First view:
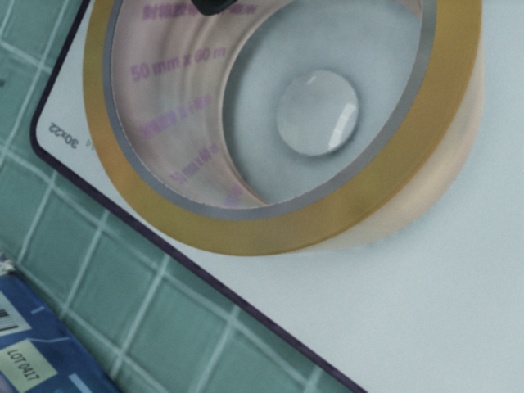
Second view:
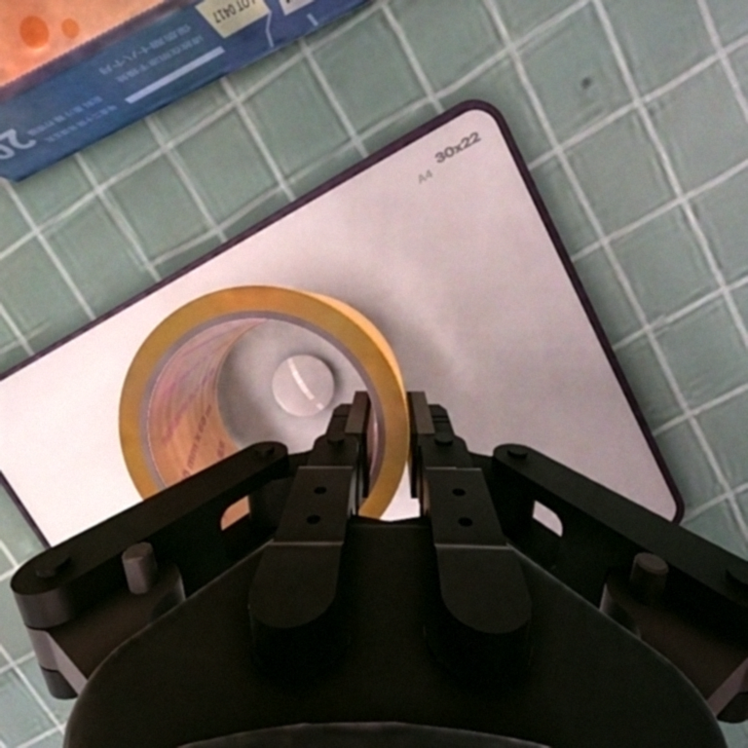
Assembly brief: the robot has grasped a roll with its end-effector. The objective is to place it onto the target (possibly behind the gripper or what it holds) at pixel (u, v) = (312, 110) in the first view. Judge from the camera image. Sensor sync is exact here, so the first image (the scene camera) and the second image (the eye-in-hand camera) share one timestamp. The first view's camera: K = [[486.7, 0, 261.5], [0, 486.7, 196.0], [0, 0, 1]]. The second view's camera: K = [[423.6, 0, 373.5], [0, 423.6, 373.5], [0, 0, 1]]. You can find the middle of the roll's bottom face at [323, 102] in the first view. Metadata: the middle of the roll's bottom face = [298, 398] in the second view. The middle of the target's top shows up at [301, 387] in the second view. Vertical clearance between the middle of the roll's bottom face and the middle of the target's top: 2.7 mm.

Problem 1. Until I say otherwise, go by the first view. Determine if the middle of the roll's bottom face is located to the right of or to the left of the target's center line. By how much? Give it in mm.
right, 4.5 mm

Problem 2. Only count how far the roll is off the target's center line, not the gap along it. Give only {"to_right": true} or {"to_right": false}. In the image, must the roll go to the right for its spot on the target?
{"to_right": false}

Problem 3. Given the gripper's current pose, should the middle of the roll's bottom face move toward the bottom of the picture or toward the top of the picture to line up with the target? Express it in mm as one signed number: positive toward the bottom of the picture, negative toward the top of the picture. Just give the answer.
1.8

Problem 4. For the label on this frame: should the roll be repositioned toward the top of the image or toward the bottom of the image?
Bottom

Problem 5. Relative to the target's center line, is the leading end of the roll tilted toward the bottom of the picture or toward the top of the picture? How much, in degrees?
0°

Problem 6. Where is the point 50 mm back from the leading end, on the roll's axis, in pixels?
[255, 47]

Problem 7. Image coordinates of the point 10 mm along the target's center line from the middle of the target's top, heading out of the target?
[301, 103]

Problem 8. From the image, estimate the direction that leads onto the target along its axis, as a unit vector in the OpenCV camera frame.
[0.43, 0.07, 0.90]

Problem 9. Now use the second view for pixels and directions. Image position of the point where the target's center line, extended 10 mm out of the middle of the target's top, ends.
[296, 391]

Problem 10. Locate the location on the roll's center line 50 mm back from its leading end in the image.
[266, 430]

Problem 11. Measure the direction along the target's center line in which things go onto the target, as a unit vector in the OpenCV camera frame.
[0.04, -0.15, 0.99]

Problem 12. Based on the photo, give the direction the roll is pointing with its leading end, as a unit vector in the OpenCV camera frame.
[0.04, -0.16, 0.99]

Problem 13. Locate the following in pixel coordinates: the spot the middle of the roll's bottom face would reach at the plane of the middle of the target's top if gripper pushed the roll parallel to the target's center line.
[299, 397]

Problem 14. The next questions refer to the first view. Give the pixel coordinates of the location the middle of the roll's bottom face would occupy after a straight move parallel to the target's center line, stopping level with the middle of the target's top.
[325, 104]
